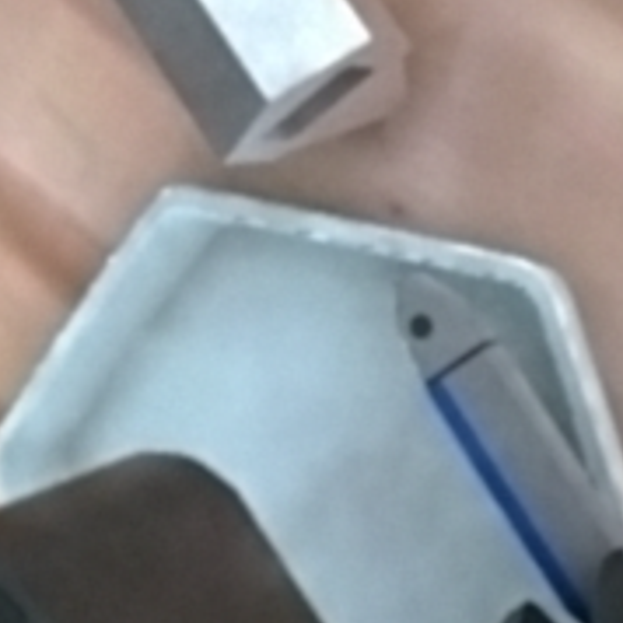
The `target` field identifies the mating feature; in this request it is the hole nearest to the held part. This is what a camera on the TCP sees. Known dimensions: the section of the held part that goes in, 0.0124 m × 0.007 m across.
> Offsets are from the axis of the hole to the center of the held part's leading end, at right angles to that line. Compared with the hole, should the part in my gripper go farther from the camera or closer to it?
It should go closer to the camera.
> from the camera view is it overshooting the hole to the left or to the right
to the left
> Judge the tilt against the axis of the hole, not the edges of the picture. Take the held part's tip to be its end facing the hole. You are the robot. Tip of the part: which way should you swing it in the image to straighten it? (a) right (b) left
b
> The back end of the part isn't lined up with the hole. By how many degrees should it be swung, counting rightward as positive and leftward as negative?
+3°
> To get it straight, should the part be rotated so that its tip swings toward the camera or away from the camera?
Toward the camera
